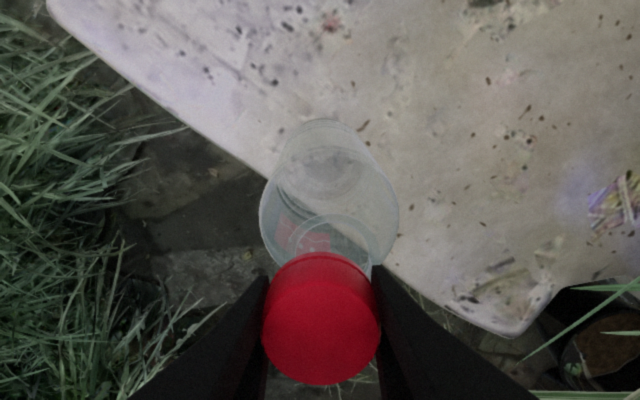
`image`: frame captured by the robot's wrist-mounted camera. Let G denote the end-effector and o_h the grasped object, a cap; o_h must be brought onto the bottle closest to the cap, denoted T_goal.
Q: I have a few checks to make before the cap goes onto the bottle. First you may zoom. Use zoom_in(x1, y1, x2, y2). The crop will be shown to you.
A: zoom_in(210, 190, 390, 370)
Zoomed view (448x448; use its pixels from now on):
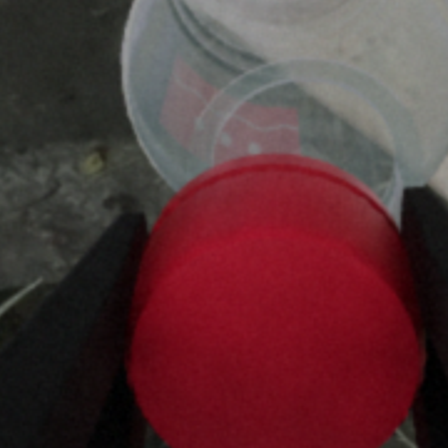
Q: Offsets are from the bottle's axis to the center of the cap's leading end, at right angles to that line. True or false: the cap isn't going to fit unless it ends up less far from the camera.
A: True
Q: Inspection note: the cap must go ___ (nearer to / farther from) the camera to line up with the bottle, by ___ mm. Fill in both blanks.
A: Nearer to, 3.5 mm
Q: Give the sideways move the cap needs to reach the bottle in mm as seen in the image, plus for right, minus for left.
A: +4.5 mm
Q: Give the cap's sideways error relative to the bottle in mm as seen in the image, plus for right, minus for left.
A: -4.5 mm
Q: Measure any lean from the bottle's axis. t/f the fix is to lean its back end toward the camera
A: false
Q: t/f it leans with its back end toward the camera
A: true
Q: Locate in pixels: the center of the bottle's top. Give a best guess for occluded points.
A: (310, 231)
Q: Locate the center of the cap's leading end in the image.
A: (275, 274)
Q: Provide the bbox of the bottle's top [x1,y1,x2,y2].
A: [209, 138, 412, 318]
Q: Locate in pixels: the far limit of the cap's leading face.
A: (282, 387)
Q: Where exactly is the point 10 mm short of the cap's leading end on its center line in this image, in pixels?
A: (275, 323)
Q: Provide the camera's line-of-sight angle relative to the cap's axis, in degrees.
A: 31
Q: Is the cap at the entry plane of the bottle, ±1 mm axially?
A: No
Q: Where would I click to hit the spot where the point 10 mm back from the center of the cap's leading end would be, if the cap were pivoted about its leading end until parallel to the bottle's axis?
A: (276, 325)
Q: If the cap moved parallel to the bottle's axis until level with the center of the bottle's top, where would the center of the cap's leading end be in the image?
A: (275, 258)
